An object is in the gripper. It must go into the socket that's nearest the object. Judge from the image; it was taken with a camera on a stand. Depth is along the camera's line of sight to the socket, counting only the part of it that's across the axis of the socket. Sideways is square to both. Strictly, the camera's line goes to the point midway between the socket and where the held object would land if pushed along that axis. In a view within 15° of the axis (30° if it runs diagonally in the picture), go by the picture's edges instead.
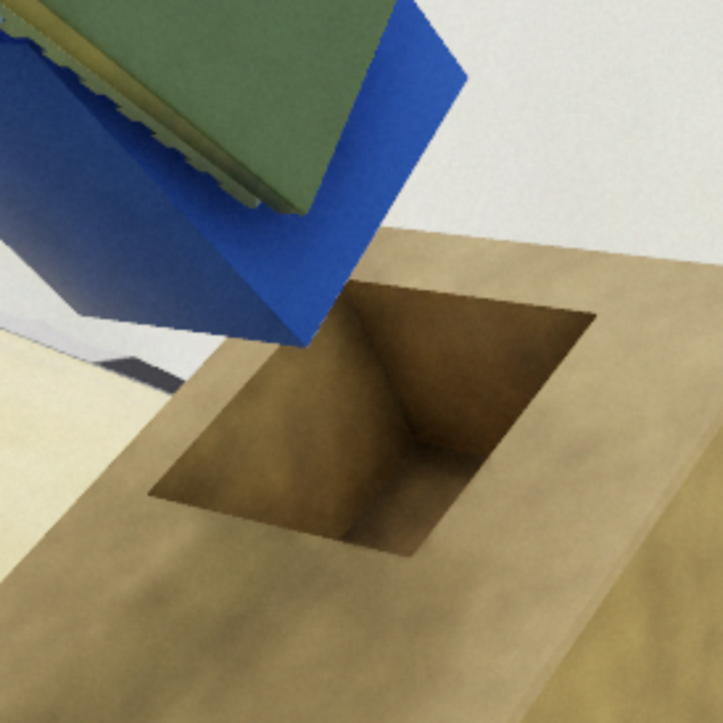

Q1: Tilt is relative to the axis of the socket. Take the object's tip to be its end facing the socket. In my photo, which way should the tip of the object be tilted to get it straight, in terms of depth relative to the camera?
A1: Toward the camera
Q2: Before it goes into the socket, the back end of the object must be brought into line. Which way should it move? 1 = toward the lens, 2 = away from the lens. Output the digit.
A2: 2
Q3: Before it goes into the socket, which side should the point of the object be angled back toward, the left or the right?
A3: It should be angled back toward the left.
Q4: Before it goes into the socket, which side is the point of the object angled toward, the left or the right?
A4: It's angled toward the right.
